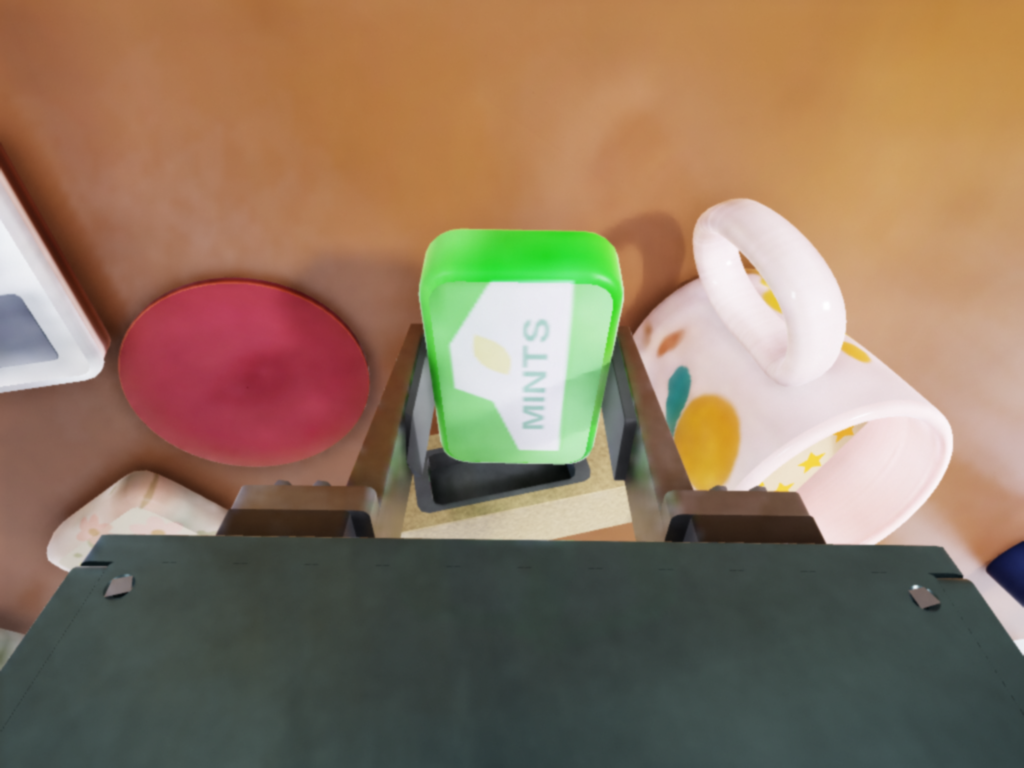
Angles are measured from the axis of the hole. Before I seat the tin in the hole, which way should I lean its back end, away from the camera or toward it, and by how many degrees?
Toward the camera, by 2.2 degrees.

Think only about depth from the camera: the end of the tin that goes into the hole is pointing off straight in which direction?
Toward the camera

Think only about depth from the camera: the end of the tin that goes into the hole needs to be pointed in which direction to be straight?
Away from the camera

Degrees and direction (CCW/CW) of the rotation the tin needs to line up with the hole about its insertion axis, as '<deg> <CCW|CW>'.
14.0 CCW

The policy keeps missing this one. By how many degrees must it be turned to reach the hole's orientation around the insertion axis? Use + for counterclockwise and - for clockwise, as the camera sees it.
14.0°

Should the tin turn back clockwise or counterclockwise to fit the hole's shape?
counterclockwise

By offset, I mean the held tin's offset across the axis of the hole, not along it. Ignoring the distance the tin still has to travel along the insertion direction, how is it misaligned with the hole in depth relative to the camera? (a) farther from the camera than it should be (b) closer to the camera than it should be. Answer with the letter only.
a

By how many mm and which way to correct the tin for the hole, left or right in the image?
6.0 mm left

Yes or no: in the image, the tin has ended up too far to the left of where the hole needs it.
No

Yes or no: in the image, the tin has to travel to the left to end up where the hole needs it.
Yes
